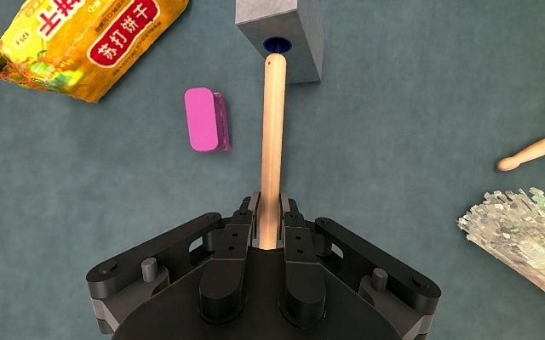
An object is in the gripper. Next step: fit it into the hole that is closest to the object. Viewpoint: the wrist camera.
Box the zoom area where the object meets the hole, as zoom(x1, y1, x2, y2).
zoom(190, 0, 360, 170)
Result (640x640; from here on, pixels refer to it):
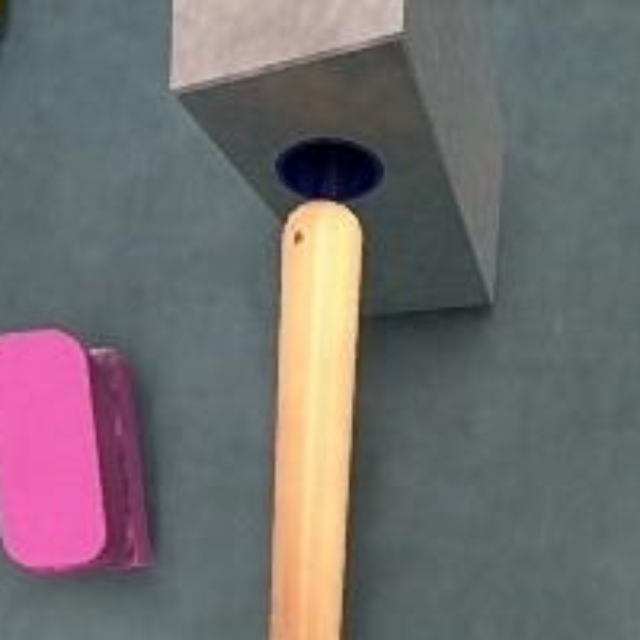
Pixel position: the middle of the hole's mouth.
[329, 172]
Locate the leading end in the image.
[324, 206]
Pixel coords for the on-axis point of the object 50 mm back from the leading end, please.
[311, 479]
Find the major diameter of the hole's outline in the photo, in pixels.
94 px
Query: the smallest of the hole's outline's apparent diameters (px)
55 px
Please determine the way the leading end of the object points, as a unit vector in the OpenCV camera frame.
[0.05, -0.97, -0.23]
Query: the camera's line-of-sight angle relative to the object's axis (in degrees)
71 degrees
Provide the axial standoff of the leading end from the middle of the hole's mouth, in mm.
10.9 mm
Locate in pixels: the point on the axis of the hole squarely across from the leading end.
[326, 230]
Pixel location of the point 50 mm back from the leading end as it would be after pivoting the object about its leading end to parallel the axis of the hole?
[310, 477]
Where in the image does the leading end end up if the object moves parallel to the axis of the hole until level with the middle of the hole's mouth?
[327, 143]
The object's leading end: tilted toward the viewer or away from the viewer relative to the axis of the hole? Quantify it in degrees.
toward, 7 degrees
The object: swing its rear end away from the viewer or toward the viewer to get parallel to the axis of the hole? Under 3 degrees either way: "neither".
toward
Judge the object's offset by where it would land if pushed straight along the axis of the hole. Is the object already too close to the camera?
Yes
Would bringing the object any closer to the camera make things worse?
Yes
